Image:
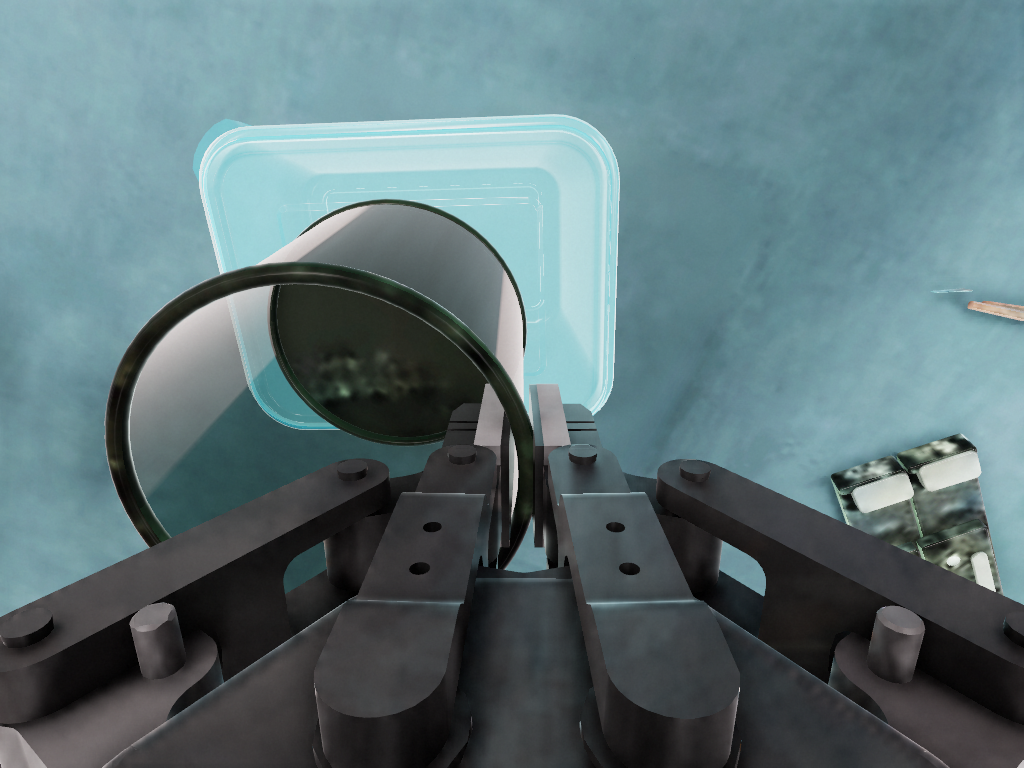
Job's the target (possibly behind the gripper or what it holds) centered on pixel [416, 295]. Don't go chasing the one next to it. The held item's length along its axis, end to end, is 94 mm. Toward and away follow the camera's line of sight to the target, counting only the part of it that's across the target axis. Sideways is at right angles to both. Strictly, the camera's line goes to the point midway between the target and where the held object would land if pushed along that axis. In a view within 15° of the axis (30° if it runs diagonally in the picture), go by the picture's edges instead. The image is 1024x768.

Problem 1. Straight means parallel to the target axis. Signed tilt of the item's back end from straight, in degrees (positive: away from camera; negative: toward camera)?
-4°
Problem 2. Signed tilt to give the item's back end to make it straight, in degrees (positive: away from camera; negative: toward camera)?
+4°
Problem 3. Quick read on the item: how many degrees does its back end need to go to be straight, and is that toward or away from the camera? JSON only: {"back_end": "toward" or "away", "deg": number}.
{"back_end": "away", "deg": 4}
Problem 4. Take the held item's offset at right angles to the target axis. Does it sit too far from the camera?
Yes.
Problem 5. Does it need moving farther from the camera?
No.
